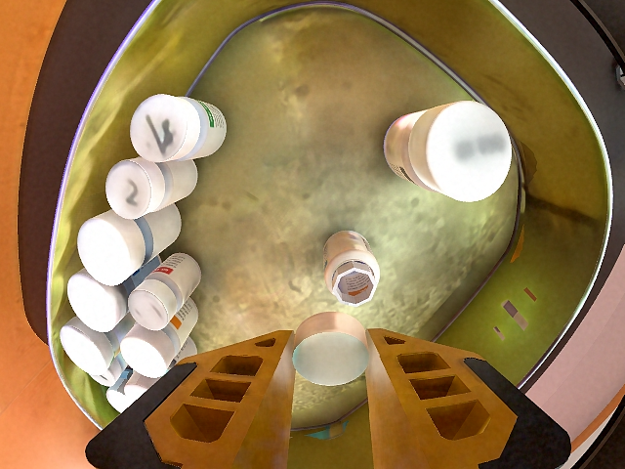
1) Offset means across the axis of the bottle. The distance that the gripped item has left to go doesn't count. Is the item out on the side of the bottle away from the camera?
Yes

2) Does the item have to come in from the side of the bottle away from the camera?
Yes

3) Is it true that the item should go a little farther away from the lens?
No

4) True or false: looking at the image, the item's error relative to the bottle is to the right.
False

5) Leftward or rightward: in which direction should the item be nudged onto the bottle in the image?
Rightward

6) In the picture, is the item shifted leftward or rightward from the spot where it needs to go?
It's shifted leftward.
